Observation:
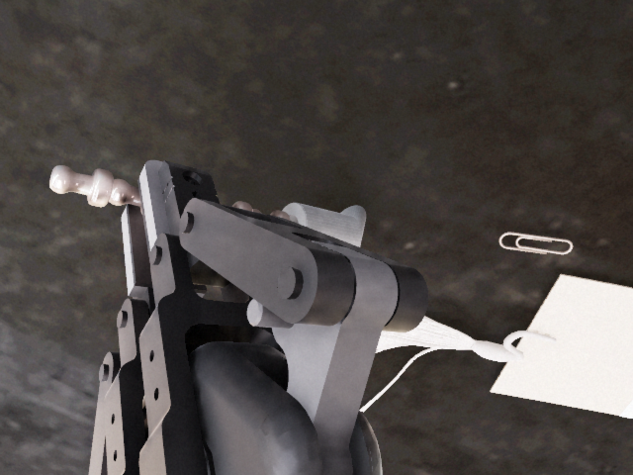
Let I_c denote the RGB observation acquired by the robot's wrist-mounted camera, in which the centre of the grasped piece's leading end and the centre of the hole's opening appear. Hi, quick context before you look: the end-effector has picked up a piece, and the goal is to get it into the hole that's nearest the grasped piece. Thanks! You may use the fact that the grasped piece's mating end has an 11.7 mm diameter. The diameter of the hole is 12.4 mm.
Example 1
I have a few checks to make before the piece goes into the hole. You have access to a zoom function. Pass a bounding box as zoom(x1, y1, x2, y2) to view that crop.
zoom(240, 180, 340, 280)
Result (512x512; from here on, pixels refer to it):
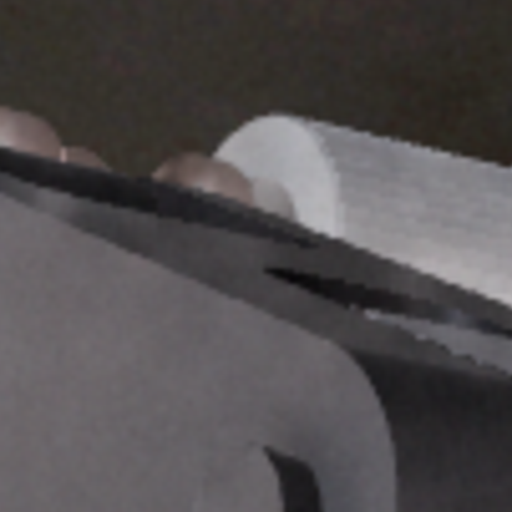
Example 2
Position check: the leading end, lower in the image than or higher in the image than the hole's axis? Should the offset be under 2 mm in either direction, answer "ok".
ok
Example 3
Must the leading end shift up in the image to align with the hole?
No
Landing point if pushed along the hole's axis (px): [242, 243]
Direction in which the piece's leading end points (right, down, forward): [0.80, 0.17, 0.57]
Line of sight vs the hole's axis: 57°
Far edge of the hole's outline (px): [208, 246]
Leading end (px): [222, 239]
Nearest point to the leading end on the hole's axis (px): [231, 251]
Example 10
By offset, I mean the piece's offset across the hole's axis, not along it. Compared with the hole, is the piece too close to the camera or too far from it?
Too far
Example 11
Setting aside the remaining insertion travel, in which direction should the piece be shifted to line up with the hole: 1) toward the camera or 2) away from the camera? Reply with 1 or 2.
1
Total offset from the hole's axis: 0.0017 m
